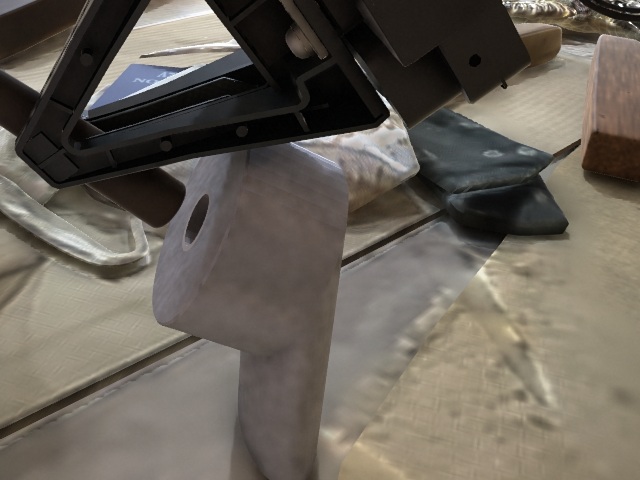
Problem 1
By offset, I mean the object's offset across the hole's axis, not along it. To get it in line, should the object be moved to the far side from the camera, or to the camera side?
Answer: To the far side from the camera, 4.1 mm.
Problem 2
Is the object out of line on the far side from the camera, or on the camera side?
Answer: On the camera side, 4.1 mm.
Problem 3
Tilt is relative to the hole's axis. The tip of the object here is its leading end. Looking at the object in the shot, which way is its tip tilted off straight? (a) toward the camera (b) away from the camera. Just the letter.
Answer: b
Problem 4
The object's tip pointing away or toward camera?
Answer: away
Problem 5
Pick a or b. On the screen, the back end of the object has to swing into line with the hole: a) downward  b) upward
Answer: a
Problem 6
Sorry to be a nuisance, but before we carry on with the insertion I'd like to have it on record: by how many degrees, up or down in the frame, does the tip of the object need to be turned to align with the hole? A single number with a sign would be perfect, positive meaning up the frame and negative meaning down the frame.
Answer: +11.0°
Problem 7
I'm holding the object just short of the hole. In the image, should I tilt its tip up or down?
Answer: Up
